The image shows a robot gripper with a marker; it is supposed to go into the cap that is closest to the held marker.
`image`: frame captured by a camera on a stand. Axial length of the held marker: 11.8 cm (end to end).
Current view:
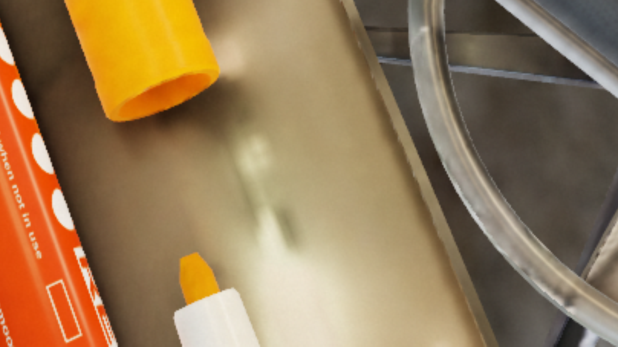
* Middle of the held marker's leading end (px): (188, 255)
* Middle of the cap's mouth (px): (164, 95)
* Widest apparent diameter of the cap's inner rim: 95 px
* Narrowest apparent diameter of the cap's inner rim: 22 px
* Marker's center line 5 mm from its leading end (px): (201, 290)
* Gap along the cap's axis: 23.1 mm
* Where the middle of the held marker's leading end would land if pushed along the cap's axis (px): (127, 104)
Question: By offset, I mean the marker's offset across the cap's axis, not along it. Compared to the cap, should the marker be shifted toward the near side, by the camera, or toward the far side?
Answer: Toward the far side, 3.6 mm.
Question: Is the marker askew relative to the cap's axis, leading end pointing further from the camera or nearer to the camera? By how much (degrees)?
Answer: Further, 0.1°
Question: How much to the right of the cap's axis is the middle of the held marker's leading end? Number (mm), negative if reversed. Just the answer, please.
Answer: -5.4
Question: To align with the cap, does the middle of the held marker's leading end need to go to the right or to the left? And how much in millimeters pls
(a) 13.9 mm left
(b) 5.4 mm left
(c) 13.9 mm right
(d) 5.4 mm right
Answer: d
